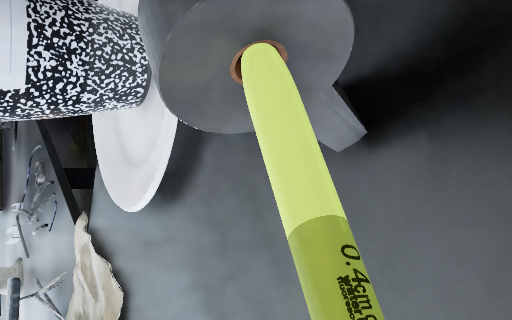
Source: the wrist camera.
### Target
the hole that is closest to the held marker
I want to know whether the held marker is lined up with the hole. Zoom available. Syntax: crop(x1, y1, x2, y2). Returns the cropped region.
crop(80, 0, 360, 280)
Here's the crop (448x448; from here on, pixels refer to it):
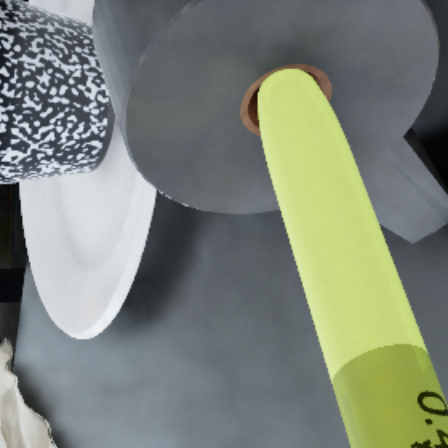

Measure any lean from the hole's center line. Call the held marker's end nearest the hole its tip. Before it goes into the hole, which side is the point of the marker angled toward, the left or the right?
It's angled toward the right.

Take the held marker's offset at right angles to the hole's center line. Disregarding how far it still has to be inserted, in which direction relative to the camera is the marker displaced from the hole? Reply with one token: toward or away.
toward

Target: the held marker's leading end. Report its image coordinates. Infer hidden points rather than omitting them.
(285,87)

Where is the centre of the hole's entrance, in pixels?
(286,102)

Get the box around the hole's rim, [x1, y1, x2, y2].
[248, 70, 324, 132]

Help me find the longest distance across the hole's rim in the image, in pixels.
81 px

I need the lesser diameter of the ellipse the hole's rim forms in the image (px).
56 px

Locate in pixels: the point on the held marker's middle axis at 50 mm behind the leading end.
(378,364)

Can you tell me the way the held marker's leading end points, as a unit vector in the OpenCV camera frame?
[-0.23, -0.79, 0.57]

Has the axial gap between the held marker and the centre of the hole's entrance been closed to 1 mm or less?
no

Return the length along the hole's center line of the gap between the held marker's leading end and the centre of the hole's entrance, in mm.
4.7 mm

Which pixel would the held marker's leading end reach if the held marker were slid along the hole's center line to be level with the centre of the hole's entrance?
(275,68)

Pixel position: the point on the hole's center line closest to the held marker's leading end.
(295,121)

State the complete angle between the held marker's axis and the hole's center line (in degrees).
5°
